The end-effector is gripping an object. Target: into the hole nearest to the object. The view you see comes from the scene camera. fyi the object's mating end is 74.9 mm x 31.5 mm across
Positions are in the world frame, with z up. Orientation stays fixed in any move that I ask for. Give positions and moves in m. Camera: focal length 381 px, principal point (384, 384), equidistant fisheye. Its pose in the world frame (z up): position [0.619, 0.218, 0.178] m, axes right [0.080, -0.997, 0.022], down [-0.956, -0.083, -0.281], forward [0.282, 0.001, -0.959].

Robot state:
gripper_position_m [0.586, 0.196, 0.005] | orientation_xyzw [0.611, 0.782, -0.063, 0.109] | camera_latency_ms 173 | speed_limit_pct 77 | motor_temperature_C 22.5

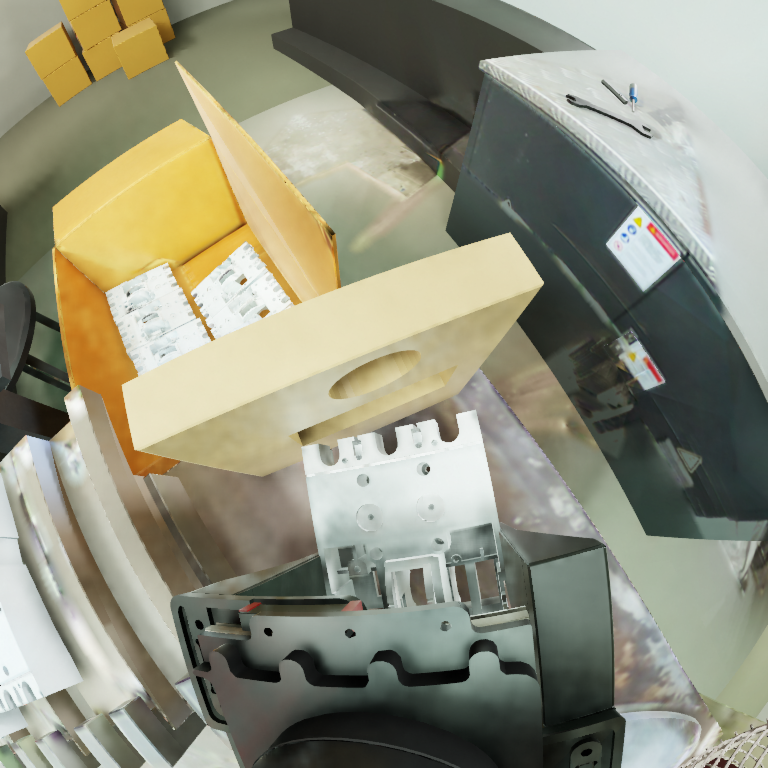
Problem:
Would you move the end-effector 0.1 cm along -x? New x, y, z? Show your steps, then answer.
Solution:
Now at [0.586, 0.196, 0.005]
Move by [-0.001, 0.000, 0.000]
x: 0.586 - 0.001 = 0.585
y: 0.196 + 0.000 = 0.196
z: 0.005 + 0.000 = 0.005
Final answer: [0.585, 0.196, 0.005]
